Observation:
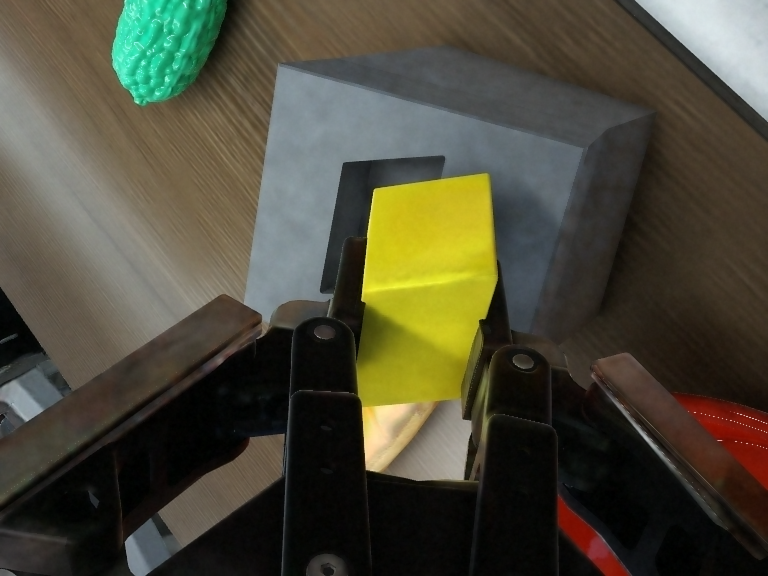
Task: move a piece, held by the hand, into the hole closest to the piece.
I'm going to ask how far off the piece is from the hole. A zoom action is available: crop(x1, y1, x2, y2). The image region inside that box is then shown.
crop(290, 60, 690, 460)
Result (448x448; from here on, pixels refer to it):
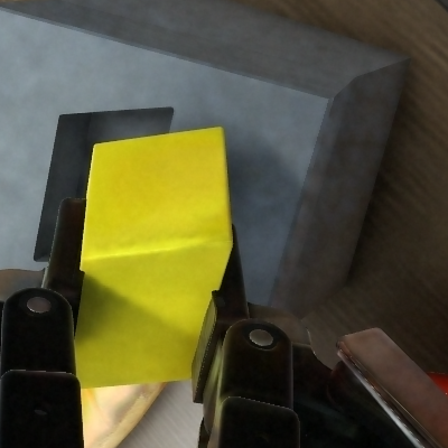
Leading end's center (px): (144, 204)
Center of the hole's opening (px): (99, 188)
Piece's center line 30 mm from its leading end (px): (138, 296)
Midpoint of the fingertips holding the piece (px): (142, 245)
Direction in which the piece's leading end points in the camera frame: [0.07, -0.67, 0.74]
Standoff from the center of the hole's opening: 14.8 mm
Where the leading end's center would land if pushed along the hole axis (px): (164, 190)
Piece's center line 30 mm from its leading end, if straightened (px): (94, 240)
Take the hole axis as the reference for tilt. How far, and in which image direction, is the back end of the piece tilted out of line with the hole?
16° to the right
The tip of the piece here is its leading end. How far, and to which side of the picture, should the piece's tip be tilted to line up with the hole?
16° to the right
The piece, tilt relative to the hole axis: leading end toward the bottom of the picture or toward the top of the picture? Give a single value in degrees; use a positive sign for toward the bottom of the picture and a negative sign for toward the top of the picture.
-24
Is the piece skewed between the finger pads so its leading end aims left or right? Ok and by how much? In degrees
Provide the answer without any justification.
0 degrees
